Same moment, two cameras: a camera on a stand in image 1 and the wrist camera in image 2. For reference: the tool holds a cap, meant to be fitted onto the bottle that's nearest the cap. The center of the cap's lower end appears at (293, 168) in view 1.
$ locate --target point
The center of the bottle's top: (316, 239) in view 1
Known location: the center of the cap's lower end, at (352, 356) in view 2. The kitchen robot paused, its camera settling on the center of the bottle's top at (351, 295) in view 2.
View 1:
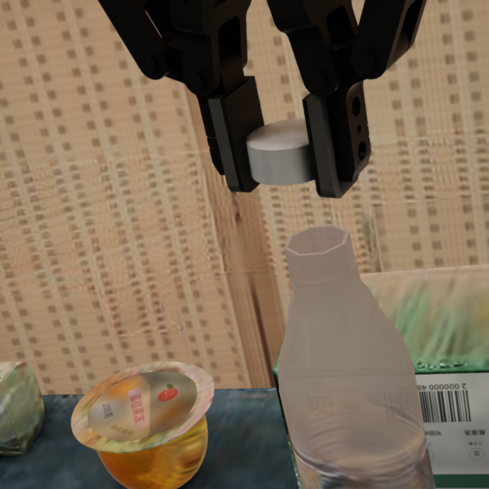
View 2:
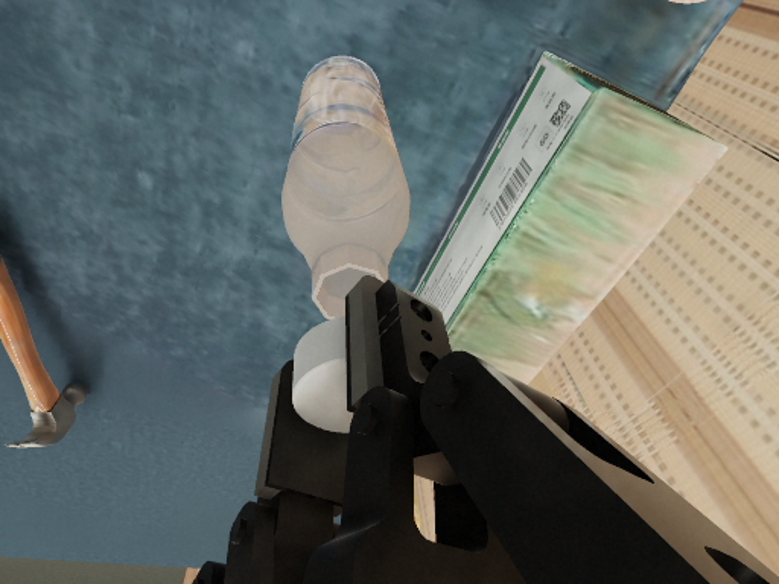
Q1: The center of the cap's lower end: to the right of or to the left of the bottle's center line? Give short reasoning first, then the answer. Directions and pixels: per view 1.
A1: Leading end at (293, 168), bottle at (316, 239)
Gap along the axis ≈ 29.8 mm
Pushed straight on, it lands at (309, 242)
Its miss has a component of 7.5 px to the left
Scale that way ≈ 2.72 px/mm
Offset = 7.5 / 2.72 = 2.8 mm
Answer: Left
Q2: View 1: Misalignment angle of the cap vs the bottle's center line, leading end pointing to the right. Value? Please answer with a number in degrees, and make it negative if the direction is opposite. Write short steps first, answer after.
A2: Leading end at (293, 168)
10 mm back along its center line: (289, 142)
If it were straight, that would be at (288, 143)
The difference has a component of 1.5 px to the right
At about 2.85 px/mm, that's 1.5 / 2.85 = 0.5 mm
Its rear end leans asin(0.5 / 10) = 3° that way, so its leading end points to the left
Answer: -3
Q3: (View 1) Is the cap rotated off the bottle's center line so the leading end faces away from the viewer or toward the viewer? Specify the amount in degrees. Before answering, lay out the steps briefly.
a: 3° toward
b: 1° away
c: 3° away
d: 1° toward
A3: If it were straight, the cap would be seen about 68° from end-on
It's seen about 69° from end-on
Its rear end leans 69 - 68 = 1° away from the viewer, so its leading end points toward the viewer
Answer: d
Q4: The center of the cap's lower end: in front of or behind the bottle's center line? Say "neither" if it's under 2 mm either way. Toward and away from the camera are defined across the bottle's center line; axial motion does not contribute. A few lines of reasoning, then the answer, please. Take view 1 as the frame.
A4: View 1: leading end at (293, 168), bottle at (316, 239)
View 2: leading end at (352, 356), bottle at (351, 295)
Let g be the gap along the axis, d the offset away from view 1's camera, and s the offset to the right in view 1
s ≈ -2.8 mm
In view 1 it looks 26.4 mm out along the axis: 0.9 g + 0.44 d = 26.4
In view 2 it looks -0.5 mm across the axis (right is positive): 0.99 d - 0.1 s = -0.5
Solving: g = 29.7 mm, d = -0.8 mm
Answer: neither
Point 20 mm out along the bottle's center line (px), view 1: (306, 191)
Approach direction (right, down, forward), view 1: [0.21, 0.88, 0.43]
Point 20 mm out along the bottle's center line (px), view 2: (353, 338)
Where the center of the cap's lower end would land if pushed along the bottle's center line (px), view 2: (349, 288)
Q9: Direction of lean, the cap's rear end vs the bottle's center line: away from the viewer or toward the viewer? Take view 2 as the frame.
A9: Away
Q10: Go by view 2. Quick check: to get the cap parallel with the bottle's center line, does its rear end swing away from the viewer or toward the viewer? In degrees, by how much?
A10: 3° toward
